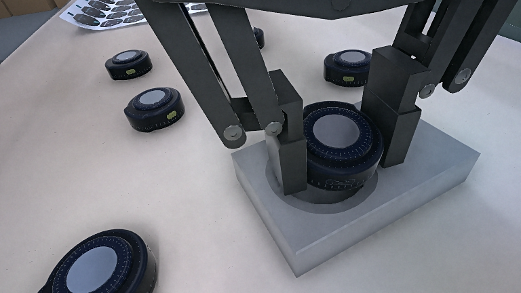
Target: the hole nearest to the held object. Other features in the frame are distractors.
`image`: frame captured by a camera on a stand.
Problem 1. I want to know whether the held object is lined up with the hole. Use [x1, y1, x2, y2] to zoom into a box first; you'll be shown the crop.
[250, 90, 450, 290]
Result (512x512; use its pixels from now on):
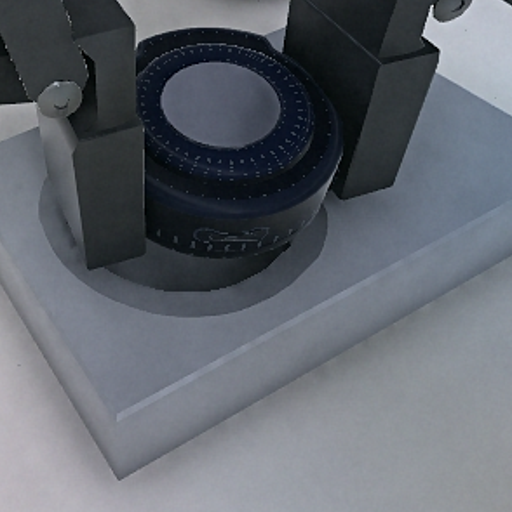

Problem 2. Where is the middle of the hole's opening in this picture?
x=176, y=194

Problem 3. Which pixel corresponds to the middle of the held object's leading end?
x=206, y=159

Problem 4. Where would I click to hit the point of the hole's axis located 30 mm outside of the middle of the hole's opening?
x=186, y=3

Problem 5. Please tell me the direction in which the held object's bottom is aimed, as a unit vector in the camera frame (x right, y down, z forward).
[0.07, 0.63, 0.77]

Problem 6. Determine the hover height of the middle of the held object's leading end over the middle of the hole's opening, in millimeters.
5 mm

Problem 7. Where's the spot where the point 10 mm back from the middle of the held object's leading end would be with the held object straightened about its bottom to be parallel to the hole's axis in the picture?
x=211, y=100

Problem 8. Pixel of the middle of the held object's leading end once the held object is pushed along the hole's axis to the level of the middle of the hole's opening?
x=204, y=184

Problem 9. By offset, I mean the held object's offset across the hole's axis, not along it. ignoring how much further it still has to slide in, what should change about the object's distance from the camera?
make it closer

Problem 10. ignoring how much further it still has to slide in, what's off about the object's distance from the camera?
it's too far

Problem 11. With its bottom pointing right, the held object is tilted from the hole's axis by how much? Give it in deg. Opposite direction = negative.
-4

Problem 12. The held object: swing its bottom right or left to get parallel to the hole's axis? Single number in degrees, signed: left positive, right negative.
-4

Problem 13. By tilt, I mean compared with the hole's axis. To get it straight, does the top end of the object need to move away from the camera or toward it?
Away

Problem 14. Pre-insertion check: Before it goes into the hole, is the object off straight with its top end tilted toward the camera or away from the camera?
Its top end is tilted 8° toward the camera.
